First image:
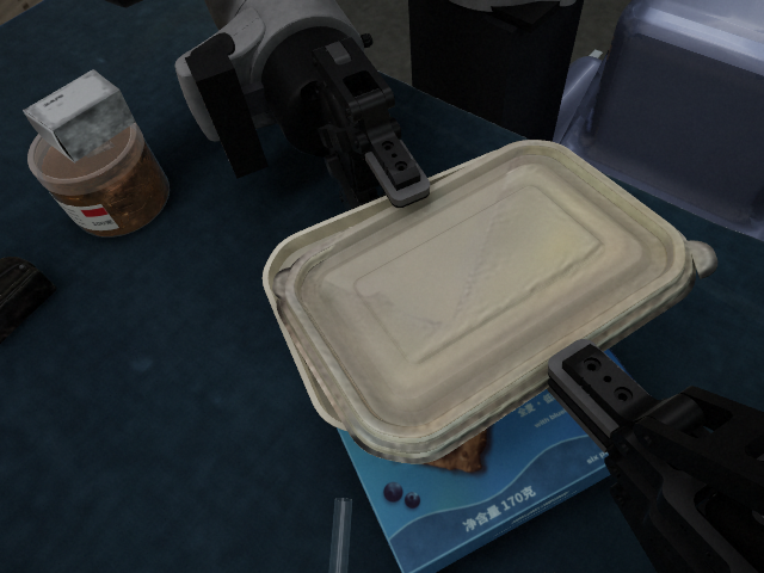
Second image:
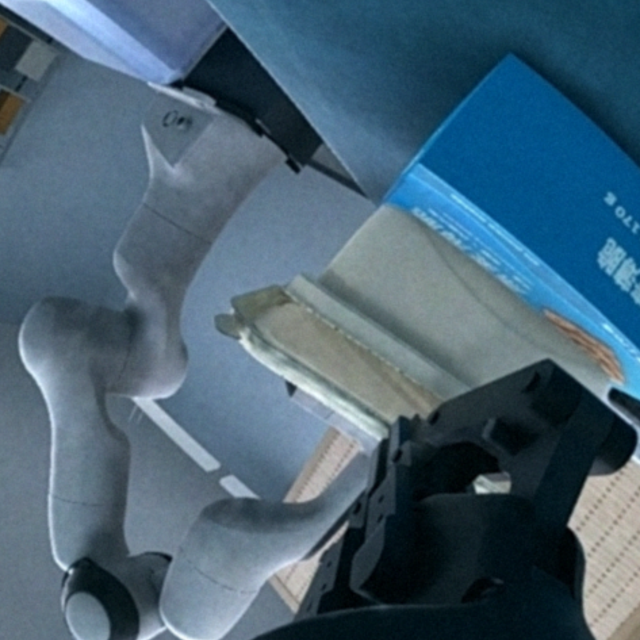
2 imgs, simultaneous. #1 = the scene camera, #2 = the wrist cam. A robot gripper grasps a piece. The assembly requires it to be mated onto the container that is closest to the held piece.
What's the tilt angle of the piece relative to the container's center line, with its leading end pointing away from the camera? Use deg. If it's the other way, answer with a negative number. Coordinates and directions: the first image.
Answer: -4

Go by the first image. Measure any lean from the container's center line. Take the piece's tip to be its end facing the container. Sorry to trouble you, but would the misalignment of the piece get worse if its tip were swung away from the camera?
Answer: No

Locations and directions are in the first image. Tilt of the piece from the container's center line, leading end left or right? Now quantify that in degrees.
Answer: Right, 4°

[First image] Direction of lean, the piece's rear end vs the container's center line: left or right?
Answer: Left

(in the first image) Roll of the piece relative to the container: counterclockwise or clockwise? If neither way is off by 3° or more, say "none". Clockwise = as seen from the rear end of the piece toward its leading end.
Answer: Counterclockwise

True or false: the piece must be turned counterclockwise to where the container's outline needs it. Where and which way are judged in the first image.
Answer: False

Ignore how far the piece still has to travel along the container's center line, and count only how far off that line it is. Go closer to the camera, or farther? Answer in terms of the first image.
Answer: Farther.

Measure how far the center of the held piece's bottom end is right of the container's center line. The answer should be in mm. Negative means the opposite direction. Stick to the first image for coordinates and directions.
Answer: 15

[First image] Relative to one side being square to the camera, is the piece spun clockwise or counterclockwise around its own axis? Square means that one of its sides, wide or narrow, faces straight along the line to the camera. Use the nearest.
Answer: Counterclockwise
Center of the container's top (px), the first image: x=448, y=271
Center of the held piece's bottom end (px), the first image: x=477, y=277
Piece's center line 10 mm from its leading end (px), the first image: x=477, y=264
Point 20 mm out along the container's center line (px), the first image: x=448, y=248
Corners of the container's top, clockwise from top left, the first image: x=247, y=252, x=530, y=134, x=673, y=292, x=334, y=458
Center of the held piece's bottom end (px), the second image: x=412, y=390
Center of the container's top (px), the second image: x=428, y=378
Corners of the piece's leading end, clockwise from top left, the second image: x=211, y=300, x=286, y=279, x=519, y=440, x=585, y=546
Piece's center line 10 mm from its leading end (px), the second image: x=400, y=405
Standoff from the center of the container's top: 9 mm
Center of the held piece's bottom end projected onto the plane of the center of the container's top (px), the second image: x=422, y=376
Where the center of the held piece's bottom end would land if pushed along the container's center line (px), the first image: x=476, y=286

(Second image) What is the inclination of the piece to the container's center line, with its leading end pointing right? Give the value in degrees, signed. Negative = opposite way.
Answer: 1
